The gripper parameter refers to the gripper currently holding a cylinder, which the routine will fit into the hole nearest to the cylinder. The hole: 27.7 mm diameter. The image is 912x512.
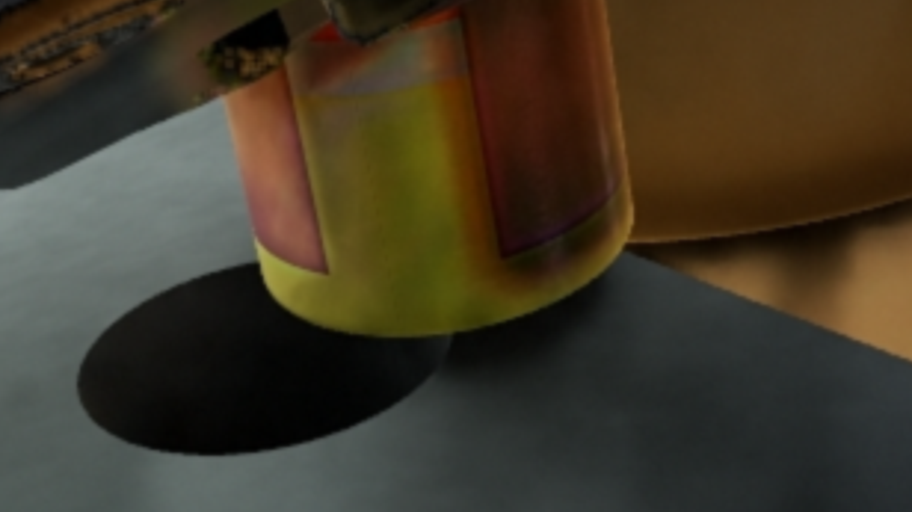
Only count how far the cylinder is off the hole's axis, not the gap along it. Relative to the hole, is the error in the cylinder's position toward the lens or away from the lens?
Away from the lens

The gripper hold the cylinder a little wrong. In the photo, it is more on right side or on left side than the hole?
Right side

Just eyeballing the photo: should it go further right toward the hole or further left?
It should go further left.
